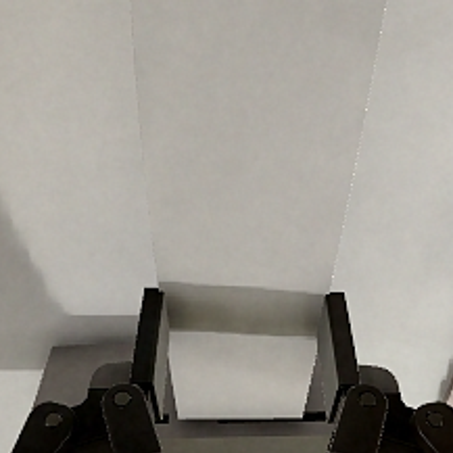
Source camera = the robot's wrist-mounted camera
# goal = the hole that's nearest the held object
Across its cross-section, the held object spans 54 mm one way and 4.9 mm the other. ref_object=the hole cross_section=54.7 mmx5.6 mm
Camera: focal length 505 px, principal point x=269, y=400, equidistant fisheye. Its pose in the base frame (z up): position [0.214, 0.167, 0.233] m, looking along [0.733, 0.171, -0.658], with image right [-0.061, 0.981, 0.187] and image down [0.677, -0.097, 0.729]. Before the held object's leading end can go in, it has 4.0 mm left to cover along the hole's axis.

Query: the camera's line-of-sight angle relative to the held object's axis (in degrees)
32°
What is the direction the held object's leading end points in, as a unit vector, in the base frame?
[0.99, 0.03, -0.15]
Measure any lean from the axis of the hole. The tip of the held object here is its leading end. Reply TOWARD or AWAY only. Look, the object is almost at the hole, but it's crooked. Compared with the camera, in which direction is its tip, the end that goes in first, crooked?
AWAY
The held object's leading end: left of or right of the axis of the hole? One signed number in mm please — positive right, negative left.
-17.3
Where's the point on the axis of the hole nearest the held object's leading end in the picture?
x=280, y=411
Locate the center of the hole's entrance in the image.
x=279, y=417
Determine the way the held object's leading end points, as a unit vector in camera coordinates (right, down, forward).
[-0.06, 0.55, 0.83]
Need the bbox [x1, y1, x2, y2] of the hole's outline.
[217, 411, 340, 423]
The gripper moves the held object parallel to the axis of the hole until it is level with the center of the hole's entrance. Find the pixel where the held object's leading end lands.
x=240, y=419
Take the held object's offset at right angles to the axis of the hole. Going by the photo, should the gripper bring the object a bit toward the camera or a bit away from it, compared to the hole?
A bit away from the camera, 3.0 mm.
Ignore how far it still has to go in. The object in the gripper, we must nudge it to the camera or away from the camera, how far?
Away from the camera, 3.0 mm.
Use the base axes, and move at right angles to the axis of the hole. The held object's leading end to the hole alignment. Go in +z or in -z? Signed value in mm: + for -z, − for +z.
-1.0
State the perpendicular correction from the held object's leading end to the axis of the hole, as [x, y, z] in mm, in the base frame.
[0.0, 17.5, 1.0]
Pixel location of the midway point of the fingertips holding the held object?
x=243, y=301
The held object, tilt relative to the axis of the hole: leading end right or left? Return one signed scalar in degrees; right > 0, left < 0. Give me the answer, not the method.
-1
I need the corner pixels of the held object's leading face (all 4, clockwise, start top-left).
x=178, y=409, x=301, y=408, x=302, y=418, x=178, y=418
